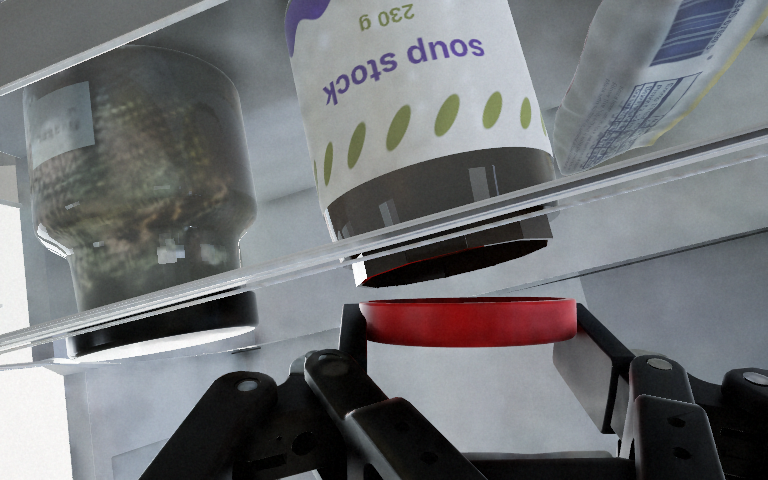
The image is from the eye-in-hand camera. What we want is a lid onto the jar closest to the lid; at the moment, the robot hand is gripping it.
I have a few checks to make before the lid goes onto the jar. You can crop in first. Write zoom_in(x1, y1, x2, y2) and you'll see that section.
zoom_in(290, 110, 630, 450)
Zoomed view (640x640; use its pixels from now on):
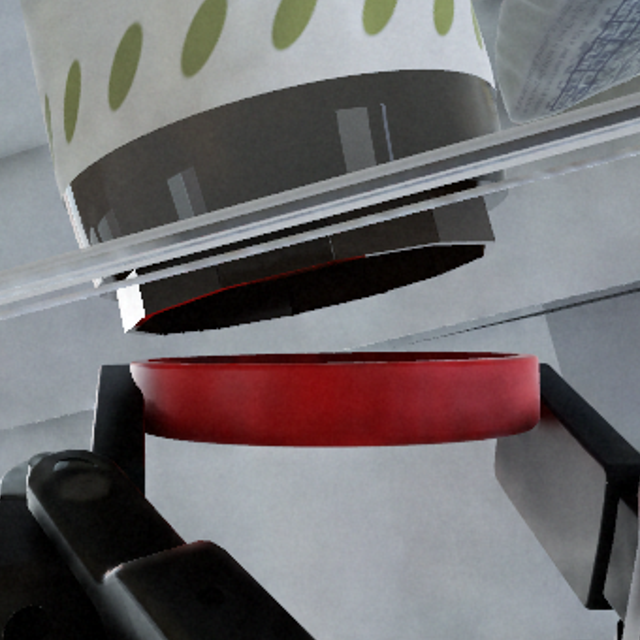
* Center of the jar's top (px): (309, 294)
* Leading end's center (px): (328, 356)
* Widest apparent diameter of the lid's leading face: 408 px
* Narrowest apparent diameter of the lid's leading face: 11 px
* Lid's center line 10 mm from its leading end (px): (330, 419)
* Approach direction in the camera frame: [-0.20, -0.96, 0.19]
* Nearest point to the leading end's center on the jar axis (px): (322, 354)
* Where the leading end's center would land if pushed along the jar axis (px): (315, 301)
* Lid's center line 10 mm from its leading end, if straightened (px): (342, 418)
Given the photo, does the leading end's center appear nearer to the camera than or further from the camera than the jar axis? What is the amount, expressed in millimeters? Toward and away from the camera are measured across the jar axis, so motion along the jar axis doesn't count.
Unclear from this view: somewhere between 7.0 mm further and 18.0 mm further. I'd look again from closer, or from another side.
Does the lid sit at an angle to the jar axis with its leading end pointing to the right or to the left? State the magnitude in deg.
11° right
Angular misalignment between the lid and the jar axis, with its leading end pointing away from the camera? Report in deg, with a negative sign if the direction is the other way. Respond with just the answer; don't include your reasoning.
-4
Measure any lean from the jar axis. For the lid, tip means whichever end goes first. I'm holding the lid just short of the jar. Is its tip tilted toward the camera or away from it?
Toward the camera.
